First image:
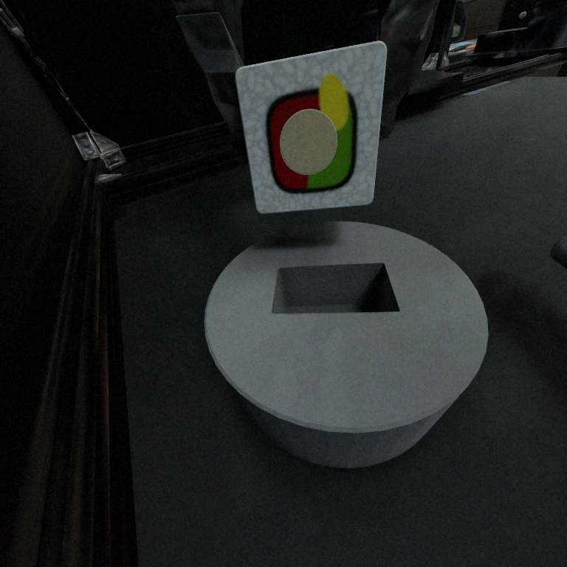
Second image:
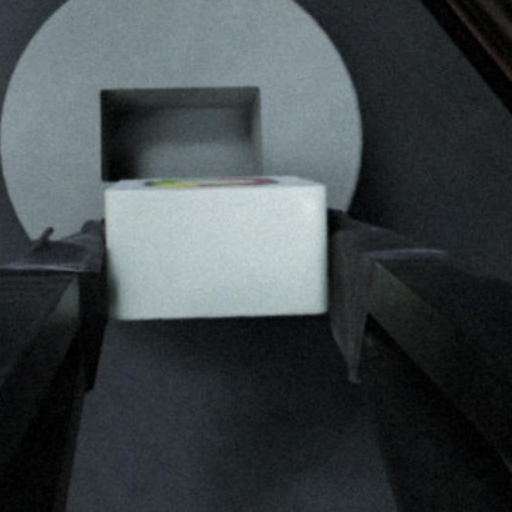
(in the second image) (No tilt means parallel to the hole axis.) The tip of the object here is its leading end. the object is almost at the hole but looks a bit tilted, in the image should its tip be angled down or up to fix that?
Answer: its tip should be angled down.
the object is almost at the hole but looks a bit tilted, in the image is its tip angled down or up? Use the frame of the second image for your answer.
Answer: its tip is angled up.
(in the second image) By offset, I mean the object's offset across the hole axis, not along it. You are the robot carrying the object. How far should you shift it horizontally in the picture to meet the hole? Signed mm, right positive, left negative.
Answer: -5.6 mm
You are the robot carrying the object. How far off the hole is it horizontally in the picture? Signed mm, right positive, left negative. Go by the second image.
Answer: +5.6 mm
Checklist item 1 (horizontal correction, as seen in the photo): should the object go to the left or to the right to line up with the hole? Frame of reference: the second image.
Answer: Left
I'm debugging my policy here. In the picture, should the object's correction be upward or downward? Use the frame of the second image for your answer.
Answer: Upward
